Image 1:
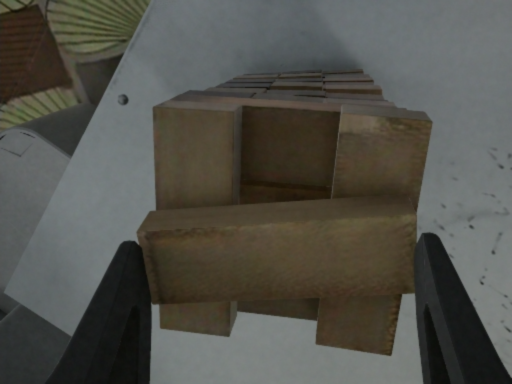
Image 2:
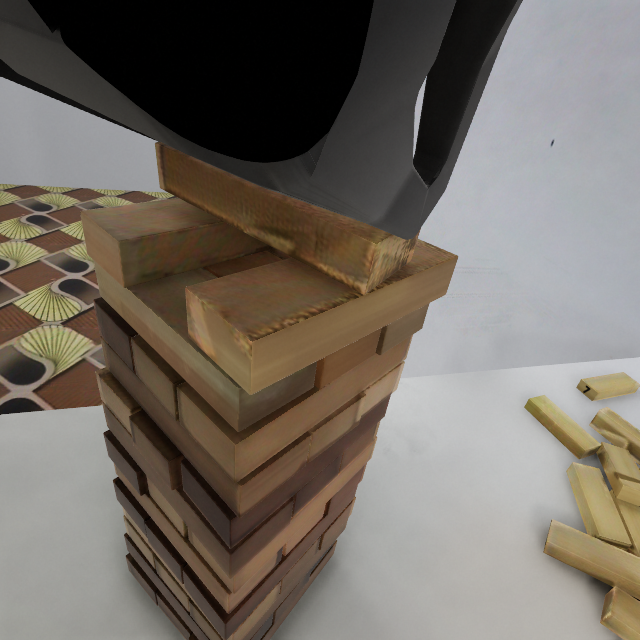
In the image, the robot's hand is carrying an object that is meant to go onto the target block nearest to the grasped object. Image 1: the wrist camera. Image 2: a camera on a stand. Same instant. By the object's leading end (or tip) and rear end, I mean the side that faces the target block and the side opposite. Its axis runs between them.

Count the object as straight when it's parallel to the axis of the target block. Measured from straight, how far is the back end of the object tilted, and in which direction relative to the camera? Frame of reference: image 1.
2°, away from the camera

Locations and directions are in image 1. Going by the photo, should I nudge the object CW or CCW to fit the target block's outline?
Nudge it 8° CW.

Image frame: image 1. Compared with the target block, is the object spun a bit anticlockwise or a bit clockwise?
anticlockwise

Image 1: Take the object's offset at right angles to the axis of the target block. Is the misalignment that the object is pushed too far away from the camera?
No

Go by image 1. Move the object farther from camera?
Yes

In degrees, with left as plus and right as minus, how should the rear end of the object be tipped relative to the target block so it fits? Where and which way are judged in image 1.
+4°

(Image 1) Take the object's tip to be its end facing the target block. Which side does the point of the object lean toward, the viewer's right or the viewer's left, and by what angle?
The viewer's left, 4°

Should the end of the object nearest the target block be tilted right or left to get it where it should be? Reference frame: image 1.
right
